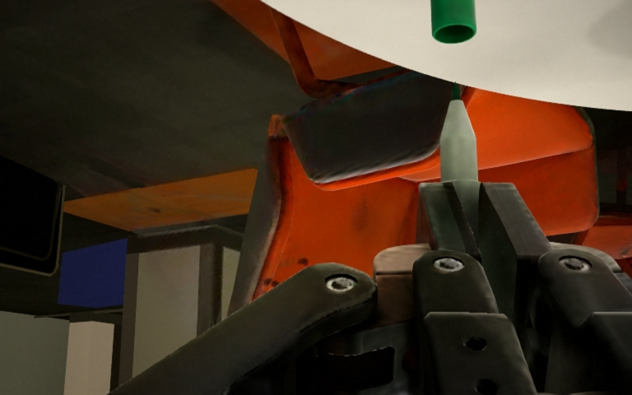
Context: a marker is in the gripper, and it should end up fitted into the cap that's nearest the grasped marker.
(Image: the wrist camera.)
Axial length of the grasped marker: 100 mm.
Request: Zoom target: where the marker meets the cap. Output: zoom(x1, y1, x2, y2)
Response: zoom(330, 0, 570, 240)
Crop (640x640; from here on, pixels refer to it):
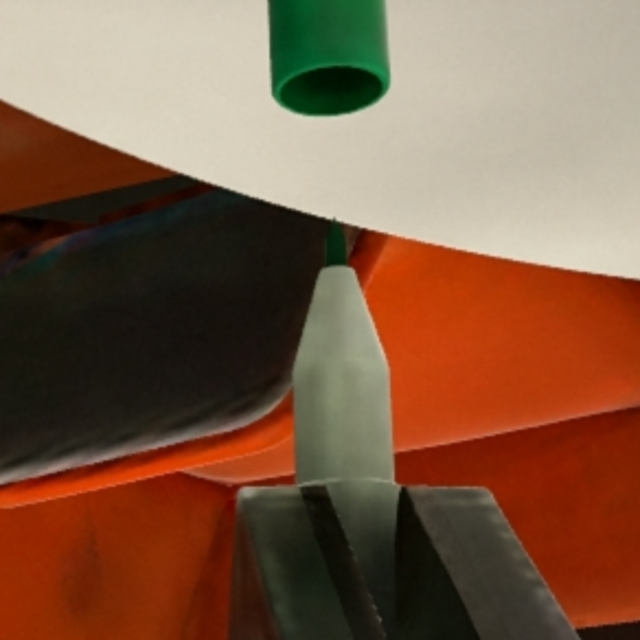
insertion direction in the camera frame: [0.01, -0.96, 0.27]
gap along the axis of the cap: 13 mm
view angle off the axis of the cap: 63°
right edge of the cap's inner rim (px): [383, 86]
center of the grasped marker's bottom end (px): [334, 216]
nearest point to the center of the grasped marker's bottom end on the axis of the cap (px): [337, 225]
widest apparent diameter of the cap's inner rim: 104 px
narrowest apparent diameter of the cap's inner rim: 48 px
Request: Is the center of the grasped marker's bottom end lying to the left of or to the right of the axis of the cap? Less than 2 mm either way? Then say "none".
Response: none
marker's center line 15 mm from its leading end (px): [340, 380]
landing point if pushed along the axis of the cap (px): [327, 81]
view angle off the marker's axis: 71°
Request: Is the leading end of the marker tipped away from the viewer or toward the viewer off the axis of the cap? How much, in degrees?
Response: 5° toward
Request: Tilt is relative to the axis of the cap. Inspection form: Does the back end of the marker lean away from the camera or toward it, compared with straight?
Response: The back end leans 5° away from the camera.
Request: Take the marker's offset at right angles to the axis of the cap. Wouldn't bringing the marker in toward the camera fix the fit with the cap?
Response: No
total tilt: 5°
